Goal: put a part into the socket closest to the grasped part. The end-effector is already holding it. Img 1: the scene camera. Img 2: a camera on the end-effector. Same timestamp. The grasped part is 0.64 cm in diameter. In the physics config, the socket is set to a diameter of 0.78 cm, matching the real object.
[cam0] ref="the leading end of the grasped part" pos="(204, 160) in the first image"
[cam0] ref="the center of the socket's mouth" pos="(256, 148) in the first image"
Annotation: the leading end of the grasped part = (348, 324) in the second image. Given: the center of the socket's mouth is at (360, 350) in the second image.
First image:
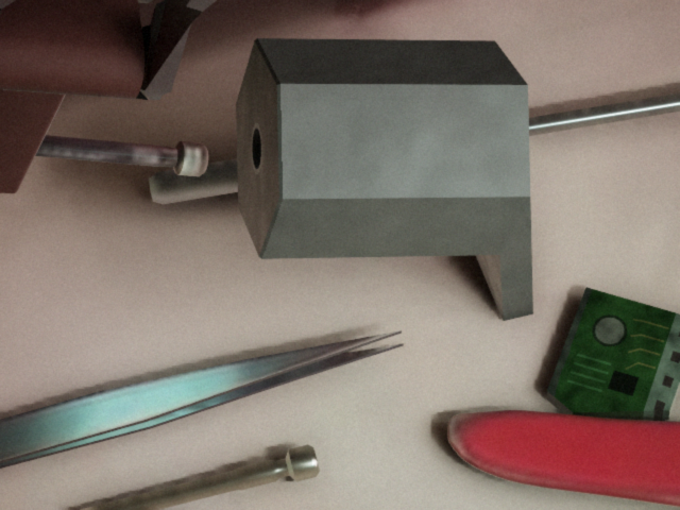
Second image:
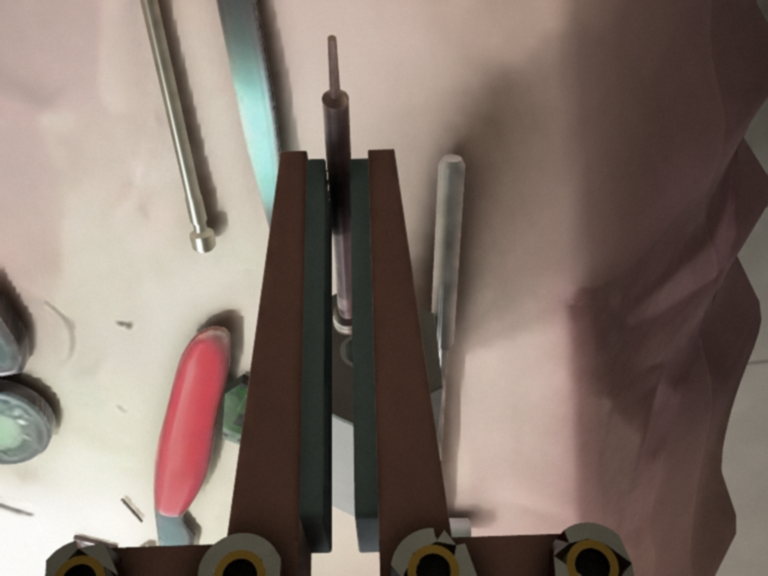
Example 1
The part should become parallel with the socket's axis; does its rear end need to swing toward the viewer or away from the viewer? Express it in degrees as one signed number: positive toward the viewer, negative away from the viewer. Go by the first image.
-8
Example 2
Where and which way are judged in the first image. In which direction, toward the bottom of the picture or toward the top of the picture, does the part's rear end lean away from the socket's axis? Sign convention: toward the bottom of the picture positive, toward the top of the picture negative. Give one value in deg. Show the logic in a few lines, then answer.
Leading end at (204, 160)
30 mm back along its center line: (48, 146)
If it were straight, that would be at (43, 160)
The difference has a component of 14.6 px toward the top of the picture
At about 5.46 px/mm, that's 14.6 / 5.46 = 2.7 mm
Its rear end leans asin(2.7 / 30) = 5° that way, so its leading end points toward the bottom of the picture
=> -5
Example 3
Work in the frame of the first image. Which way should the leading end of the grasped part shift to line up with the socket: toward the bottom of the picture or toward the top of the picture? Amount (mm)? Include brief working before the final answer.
Leading end at (204, 160), socket at (256, 148)
Gap along the axis ≈ 10.5 mm
Pushed straight in, it lands at (258, 159)
Its miss has a component of 11.3 px toward the bottom of the picture
Scale that way ≈ 5.29 px/mm
Offset = 11.3 / 5.29 = 2.1 mm
=> 2.1 mm up
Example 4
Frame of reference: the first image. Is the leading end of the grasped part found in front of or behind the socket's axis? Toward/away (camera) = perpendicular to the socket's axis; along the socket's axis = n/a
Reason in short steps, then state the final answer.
The first image: leading end at (204, 160), socket at (256, 148)
The second image: leading end at (348, 324), socket at (360, 350)
Let g be the gap along the axis, d the offset away from the first image's camera, and s the offset downward in the first image
s ≈ 2.1 mm
In the first image it looks 9.9 mm out along the axis: 0.98 g + 0.22 d = 9.9
In the second image it looks 6.0 mm out along the axis: 0.58 g + 0.68 d + 0.45 s = 6.0
Solving: g = 10.4 mm, d = -1.5 mm
=> in front
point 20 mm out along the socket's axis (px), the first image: (152, 148)
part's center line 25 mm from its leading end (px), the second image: (344, 264)
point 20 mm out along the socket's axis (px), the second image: (359, 296)
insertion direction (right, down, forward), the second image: [-0.01, 0.64, 0.77]
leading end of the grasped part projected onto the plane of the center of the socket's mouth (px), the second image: (349, 351)
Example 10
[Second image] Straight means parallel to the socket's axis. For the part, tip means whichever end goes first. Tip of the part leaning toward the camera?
No
